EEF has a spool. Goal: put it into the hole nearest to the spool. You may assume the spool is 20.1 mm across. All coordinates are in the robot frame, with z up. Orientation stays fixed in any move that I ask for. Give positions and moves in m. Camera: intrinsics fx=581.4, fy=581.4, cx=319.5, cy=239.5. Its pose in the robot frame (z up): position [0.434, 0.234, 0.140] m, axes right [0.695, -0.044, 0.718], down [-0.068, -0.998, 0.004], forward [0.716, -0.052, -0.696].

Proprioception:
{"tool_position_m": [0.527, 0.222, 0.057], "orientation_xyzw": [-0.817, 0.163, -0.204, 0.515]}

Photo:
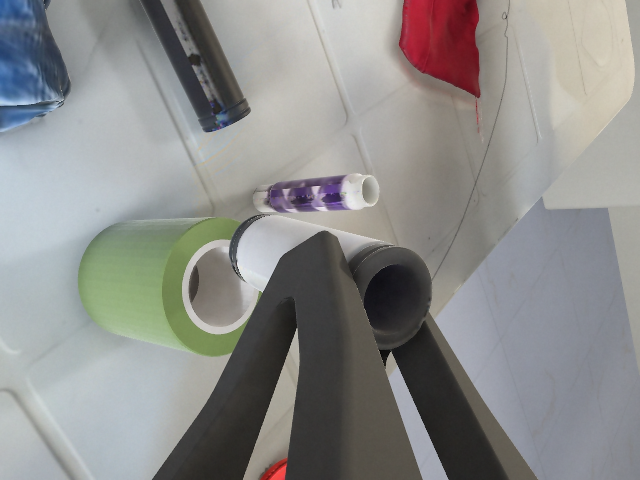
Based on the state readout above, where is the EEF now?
[0.527, 0.222, 0.057]
